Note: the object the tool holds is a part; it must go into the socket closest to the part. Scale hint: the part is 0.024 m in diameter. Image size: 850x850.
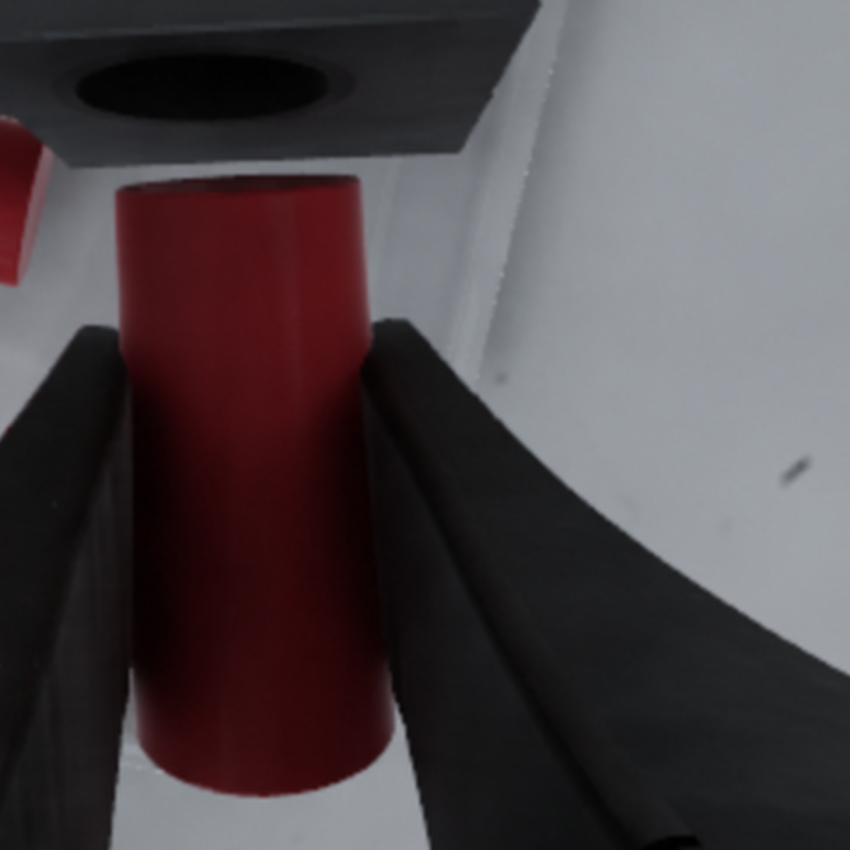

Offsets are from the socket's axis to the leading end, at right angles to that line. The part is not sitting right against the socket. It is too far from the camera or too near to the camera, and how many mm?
Too far from the camera, by 2.8 mm.
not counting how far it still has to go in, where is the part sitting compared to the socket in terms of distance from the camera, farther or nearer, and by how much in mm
farther, 2.8 mm
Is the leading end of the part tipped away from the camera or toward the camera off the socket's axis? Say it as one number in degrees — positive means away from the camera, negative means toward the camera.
-14
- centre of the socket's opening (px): (203, 91)
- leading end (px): (237, 182)
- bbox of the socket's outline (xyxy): [74, 53, 332, 121]
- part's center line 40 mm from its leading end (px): (259, 618)
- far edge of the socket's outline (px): (205, 121)
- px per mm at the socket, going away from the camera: 2.7
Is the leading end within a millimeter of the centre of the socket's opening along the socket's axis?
no
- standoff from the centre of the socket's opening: 8.4 mm
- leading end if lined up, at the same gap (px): (205, 177)
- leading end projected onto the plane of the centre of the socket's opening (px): (234, 97)
